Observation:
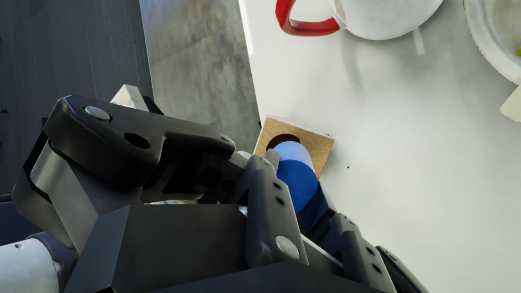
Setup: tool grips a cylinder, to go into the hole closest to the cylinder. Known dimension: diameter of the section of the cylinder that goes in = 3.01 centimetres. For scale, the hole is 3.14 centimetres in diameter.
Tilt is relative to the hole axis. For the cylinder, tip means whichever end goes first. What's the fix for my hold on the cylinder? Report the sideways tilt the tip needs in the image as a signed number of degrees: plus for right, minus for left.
-5°
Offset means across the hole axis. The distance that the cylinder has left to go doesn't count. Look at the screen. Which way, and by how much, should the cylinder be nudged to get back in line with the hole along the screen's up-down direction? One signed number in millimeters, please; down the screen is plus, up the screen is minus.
-3 mm
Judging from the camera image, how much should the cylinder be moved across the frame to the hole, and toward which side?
2 mm toward the left
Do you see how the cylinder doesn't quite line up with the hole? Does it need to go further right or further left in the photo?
It needs to go further left.
